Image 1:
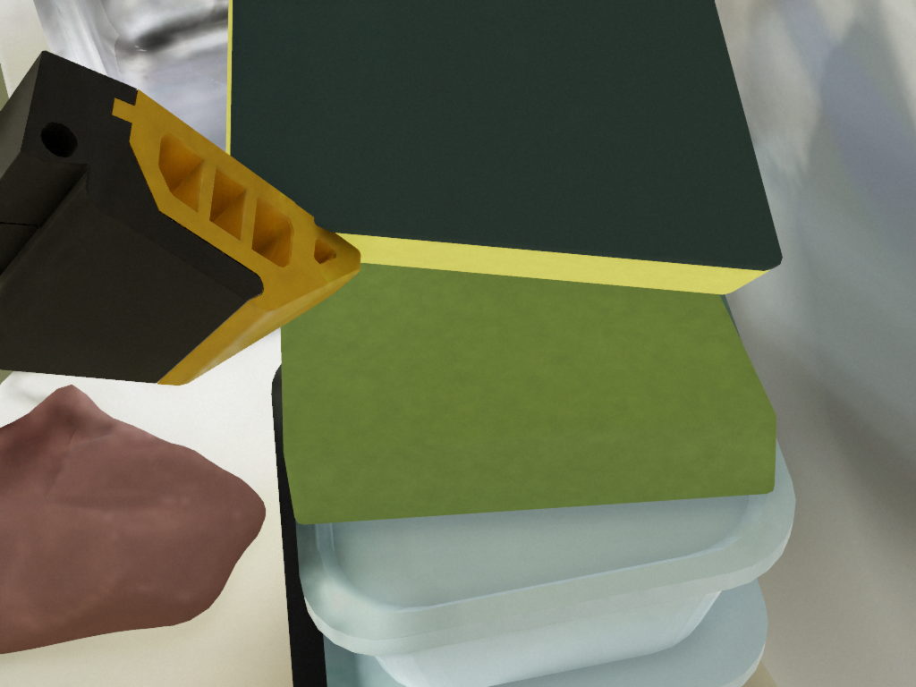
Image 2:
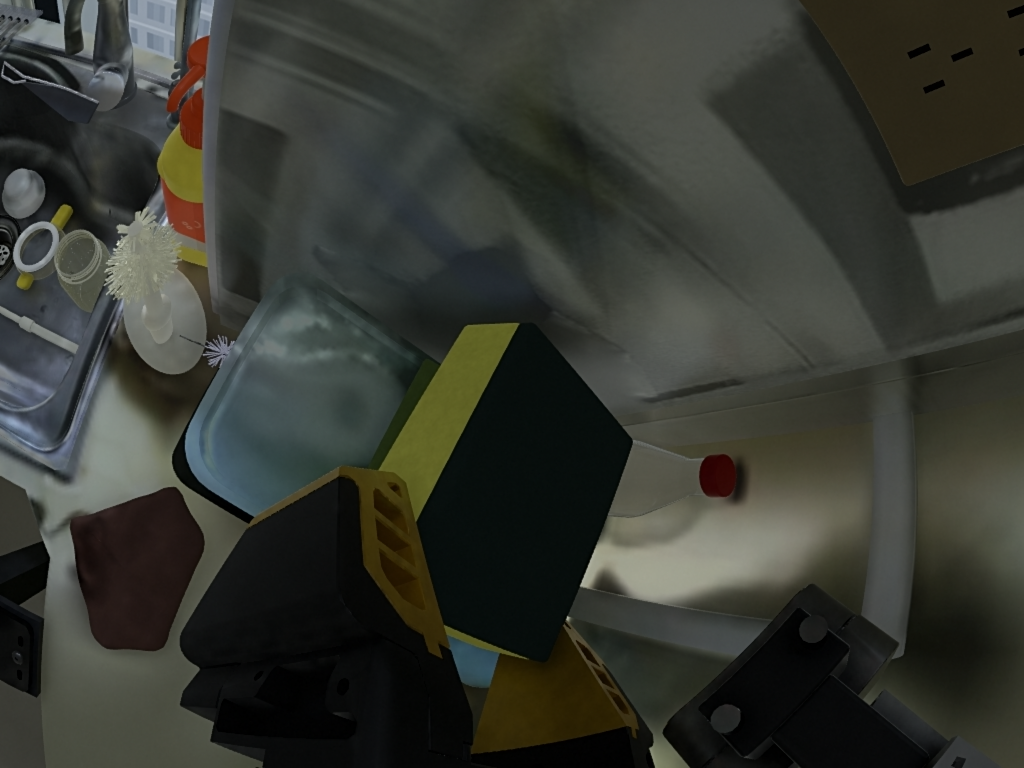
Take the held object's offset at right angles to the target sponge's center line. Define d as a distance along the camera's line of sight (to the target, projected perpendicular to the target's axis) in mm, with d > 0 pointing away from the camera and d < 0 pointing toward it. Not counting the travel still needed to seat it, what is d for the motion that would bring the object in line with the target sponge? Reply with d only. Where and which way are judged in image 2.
11.0
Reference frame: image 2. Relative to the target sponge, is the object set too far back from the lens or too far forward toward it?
Too far forward toward the lens, 11.0 mm.
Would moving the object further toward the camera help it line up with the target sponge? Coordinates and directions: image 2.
No
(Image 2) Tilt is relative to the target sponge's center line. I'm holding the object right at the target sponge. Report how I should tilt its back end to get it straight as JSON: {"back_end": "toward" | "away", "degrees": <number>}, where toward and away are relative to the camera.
{"back_end": "toward", "degrees": 14.4}
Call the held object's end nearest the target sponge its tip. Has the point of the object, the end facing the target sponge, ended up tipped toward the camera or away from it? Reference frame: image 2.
Toward the camera
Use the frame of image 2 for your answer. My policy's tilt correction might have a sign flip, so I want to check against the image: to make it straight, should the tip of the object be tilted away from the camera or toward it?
The tip should be tilted away from the camera.
